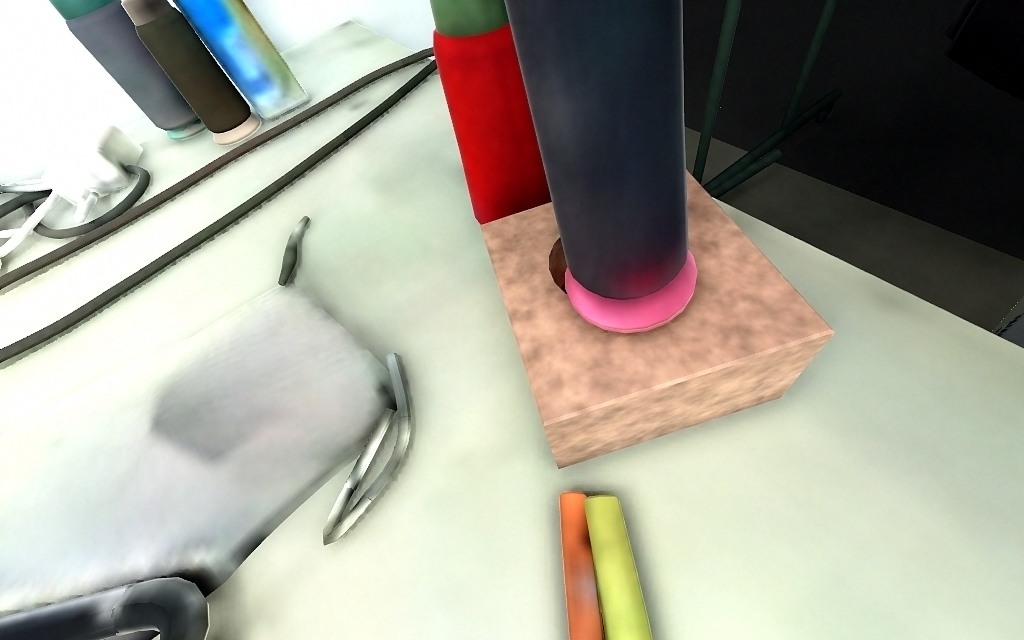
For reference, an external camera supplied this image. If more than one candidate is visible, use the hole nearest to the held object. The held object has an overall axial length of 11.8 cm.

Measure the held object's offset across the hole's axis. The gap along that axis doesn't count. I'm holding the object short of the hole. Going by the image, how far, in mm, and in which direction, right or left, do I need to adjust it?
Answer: 7.3 mm, left
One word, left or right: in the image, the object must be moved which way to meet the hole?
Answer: left
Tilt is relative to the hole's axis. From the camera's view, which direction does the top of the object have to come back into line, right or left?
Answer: Right
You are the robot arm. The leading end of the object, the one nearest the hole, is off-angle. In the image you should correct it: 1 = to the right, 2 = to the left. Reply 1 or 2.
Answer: 2
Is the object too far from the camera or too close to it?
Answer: Too close to the camera, by 13.3 mm.
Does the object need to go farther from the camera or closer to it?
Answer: Farther from the camera, by 13.3 mm.
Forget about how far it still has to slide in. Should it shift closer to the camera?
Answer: No
